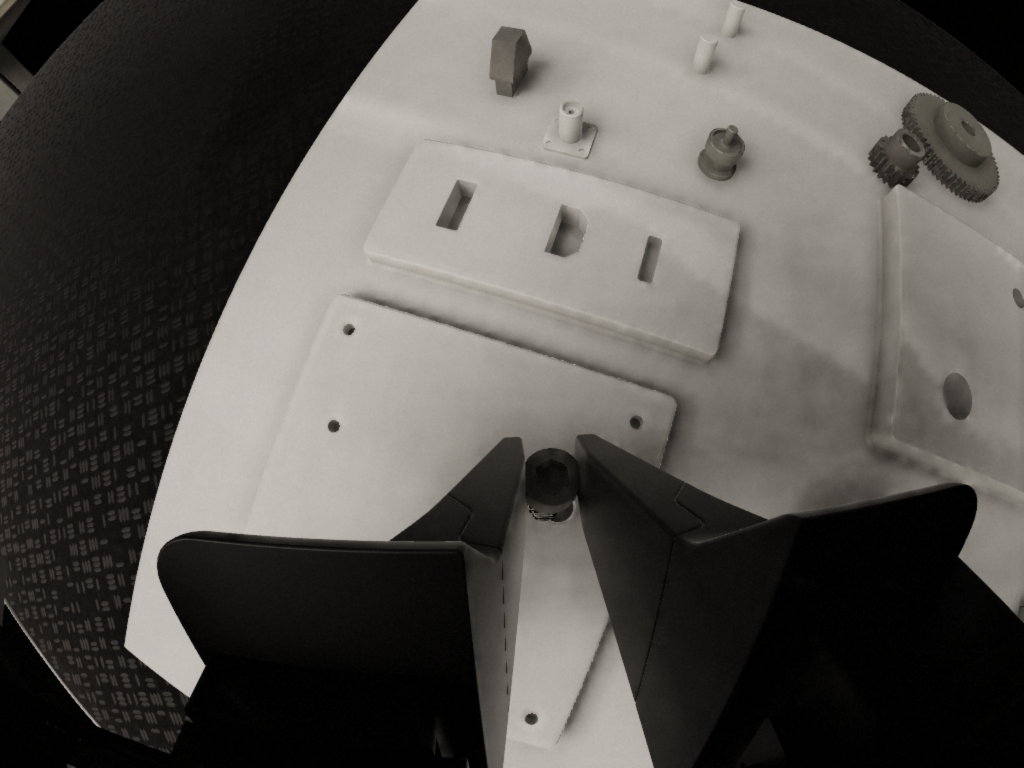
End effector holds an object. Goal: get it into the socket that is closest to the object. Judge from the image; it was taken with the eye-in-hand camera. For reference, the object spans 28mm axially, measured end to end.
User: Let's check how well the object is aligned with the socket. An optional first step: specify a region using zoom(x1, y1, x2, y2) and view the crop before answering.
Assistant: zoom(510, 470, 610, 570)
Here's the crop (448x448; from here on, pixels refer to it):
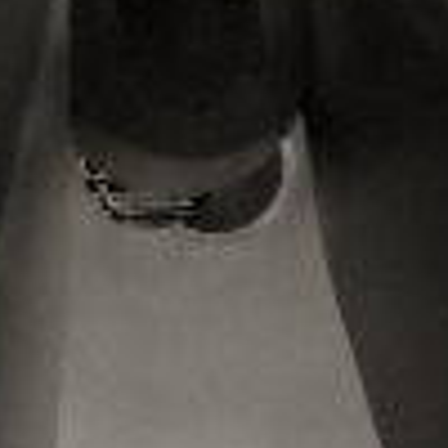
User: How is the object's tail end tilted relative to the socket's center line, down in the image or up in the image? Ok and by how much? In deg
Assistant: Up, 13.8°
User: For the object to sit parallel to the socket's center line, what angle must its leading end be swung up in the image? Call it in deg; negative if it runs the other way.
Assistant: 13.8
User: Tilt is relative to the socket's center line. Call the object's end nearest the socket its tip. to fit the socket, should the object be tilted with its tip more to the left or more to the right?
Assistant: right
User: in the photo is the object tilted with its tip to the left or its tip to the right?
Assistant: left
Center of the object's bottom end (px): (147, 161)
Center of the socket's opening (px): (220, 168)
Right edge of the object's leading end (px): (218, 161)
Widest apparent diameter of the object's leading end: 141 px
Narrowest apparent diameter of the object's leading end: 135 px
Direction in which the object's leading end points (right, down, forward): [-0.01, 0.45, 0.89]
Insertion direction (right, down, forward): [0.06, 0.23, 0.97]
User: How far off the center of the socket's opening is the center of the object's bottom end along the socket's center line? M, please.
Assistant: Hard to tell when looking along the axis: probably 0.000 to 0.011 m. A look from the side would settle it.
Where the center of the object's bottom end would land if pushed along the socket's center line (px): (147, 159)
